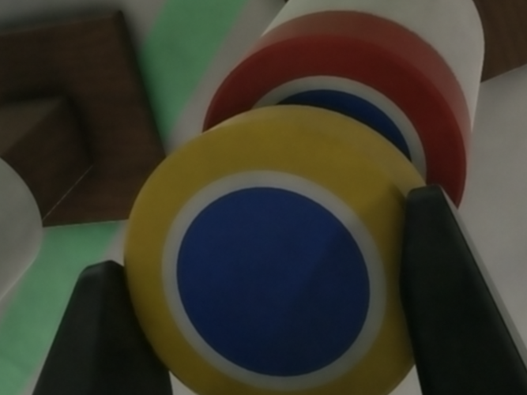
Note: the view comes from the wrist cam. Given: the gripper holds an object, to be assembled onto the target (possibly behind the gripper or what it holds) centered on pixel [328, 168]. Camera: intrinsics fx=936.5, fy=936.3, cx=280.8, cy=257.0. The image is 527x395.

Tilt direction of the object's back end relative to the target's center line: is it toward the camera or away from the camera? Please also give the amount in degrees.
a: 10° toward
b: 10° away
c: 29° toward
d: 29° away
a

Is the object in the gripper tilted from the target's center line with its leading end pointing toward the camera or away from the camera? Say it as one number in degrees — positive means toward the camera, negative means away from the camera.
-10

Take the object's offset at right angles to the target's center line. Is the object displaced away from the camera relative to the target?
Yes

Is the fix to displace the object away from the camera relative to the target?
No

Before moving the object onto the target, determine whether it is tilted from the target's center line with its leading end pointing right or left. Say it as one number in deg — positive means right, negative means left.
7

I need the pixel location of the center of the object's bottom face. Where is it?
(298, 251)

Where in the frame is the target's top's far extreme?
(285, 271)

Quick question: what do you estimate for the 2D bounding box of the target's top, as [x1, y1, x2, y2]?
[200, 38, 465, 281]

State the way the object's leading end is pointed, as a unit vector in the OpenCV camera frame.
[0.28, -0.32, 0.91]

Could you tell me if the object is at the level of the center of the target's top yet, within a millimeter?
No

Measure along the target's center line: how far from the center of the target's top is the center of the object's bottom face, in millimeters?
18 mm

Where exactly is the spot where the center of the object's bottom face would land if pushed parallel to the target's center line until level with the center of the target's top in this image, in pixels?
(323, 192)
